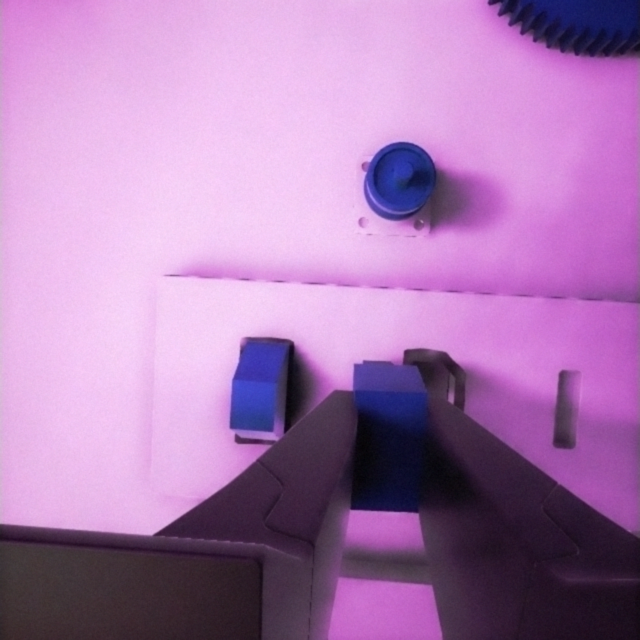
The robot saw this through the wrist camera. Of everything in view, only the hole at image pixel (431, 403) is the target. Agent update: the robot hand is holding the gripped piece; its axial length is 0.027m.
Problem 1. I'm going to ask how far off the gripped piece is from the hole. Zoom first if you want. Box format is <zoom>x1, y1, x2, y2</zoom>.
<zoom>290, 280, 520, 510</zoom>
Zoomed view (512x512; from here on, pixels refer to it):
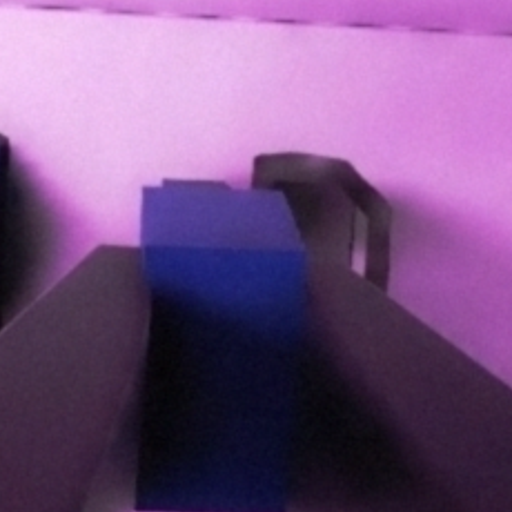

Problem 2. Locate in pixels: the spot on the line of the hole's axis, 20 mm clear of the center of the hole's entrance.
(343, 324)

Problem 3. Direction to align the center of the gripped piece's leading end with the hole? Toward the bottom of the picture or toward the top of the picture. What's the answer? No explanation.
Down

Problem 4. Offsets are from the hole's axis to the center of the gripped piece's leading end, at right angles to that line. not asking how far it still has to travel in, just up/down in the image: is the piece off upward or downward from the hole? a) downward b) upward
b

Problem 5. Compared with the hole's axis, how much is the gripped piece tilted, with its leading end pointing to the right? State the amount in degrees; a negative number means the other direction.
-1.1

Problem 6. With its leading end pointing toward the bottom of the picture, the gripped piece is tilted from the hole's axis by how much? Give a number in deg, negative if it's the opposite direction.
-7.1

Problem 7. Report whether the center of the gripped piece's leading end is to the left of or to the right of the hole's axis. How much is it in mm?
Left, 12 mm

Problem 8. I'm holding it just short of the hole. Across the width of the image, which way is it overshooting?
To the left.

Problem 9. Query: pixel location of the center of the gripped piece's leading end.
(200, 266)

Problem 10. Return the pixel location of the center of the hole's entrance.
(315, 274)

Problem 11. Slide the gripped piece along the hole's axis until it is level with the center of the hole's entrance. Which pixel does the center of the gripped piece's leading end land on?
(197, 250)

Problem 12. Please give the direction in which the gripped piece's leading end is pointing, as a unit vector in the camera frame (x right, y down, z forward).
[0.04, -0.20, 0.98]
